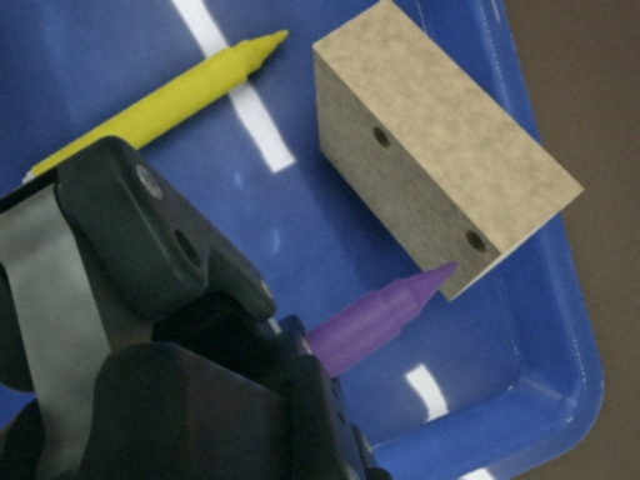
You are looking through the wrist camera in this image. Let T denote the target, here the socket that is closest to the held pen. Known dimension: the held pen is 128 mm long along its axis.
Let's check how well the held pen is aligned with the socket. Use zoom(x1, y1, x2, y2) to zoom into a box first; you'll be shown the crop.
zoom(400, 190, 550, 340)
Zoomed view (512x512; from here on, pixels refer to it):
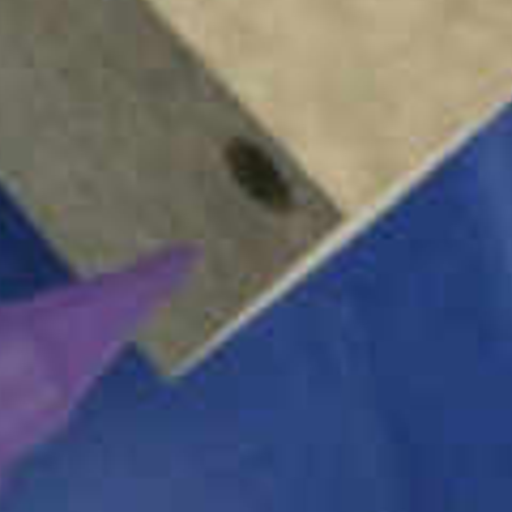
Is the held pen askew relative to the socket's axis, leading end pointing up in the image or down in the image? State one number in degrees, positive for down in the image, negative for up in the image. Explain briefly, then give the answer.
Leading end at (196, 248)
20 mm back along its center line: (21, 365)
If it were straight, that would be at (30, 377)
The difference has a component of 15.0 px up in the image
At about 11.18 px/mm, that's 15.0 / 11.18 = 1.3 mm
Its back end leans asin(1.3 / 20) = 4° that way, so its leading end points down in the image
So: 4
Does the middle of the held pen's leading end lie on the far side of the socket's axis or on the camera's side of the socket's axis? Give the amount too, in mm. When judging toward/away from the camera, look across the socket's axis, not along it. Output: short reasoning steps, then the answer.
Leading end at (196, 248), socket at (258, 176)
Gap along the axis ≈ 5.5 mm
Pushed straight in, it lands at (240, 214)
Its miss has a component of 37.6 px away from the camera
Scale that way ≈ 4.29 px/mm
Offset = 37.6 / 4.29 = 8.8 mm
So: far side, 8.8 mm
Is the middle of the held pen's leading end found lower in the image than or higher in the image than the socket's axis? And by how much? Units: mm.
lower, 1.7 mm
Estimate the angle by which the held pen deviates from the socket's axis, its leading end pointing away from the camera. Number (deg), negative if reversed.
0
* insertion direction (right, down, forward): [0.80, -0.58, 0.16]
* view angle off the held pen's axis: 70°
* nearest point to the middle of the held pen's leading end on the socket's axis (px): (211, 212)
